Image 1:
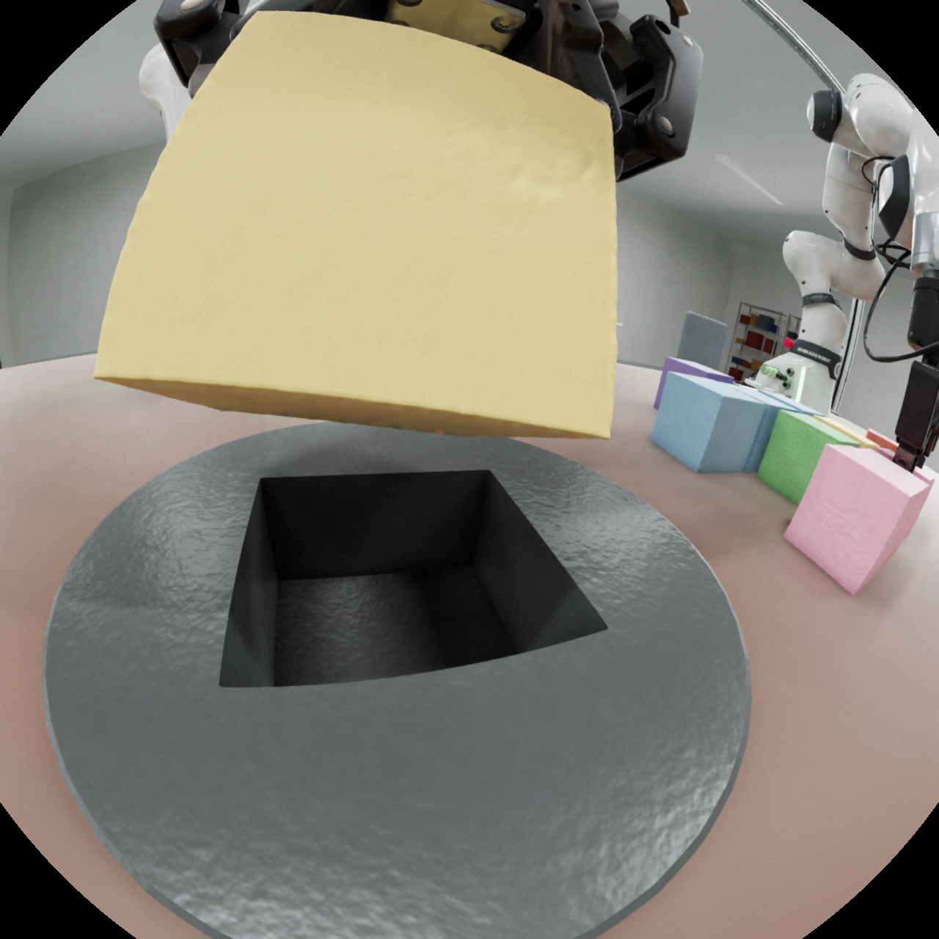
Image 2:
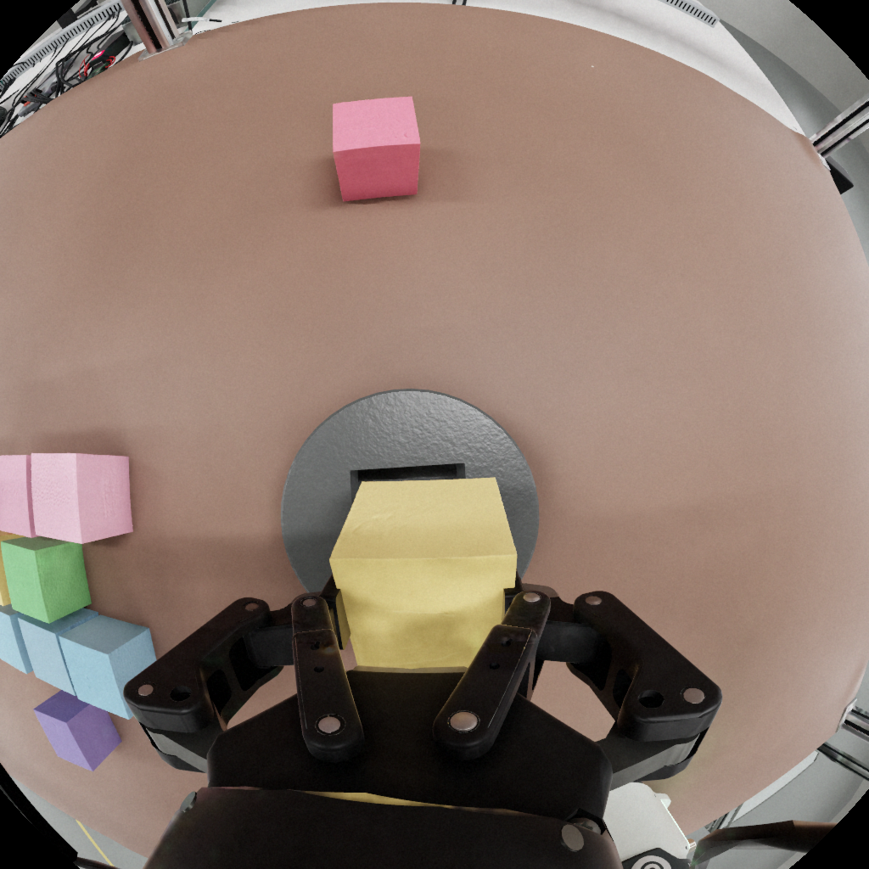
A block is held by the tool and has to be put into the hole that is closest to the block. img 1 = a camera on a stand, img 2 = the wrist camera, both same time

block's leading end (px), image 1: (348, 417)
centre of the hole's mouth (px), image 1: (397, 544)
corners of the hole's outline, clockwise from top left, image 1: (260, 477), (489, 469), (611, 629), (217, 687)
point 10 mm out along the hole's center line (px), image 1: (398, 503)
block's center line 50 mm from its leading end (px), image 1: (393, 177)
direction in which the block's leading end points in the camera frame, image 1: [-0.11, 0.99, 0.04]
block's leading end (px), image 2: (431, 534)
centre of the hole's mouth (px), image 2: (410, 522)
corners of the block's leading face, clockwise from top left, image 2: (360, 481), (495, 476), (493, 577), (376, 580)
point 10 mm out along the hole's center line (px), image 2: (411, 525)
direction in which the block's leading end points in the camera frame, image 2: [0.03, -0.33, 0.94]
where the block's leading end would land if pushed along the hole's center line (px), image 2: (427, 524)
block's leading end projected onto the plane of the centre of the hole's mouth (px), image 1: (350, 541)

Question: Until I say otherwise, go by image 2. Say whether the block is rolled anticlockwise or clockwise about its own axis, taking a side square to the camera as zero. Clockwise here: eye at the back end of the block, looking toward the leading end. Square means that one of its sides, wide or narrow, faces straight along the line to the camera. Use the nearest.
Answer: anticlockwise

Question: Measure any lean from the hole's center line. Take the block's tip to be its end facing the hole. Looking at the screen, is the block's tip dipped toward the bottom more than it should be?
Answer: No

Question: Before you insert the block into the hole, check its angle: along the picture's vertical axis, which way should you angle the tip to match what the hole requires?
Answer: Down

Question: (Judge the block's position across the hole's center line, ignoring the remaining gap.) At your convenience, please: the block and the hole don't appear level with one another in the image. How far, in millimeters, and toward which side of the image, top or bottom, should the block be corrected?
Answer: Toward the top, 1.3 mm

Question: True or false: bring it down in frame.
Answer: False

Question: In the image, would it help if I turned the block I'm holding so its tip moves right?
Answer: No

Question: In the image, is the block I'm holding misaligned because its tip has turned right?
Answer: Yes

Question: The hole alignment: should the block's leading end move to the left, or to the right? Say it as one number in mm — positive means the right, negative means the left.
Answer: -9.4

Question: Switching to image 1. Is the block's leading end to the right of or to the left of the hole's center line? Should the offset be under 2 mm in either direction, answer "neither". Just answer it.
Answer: left

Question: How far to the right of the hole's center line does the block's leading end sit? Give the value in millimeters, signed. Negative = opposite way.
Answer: -9.5
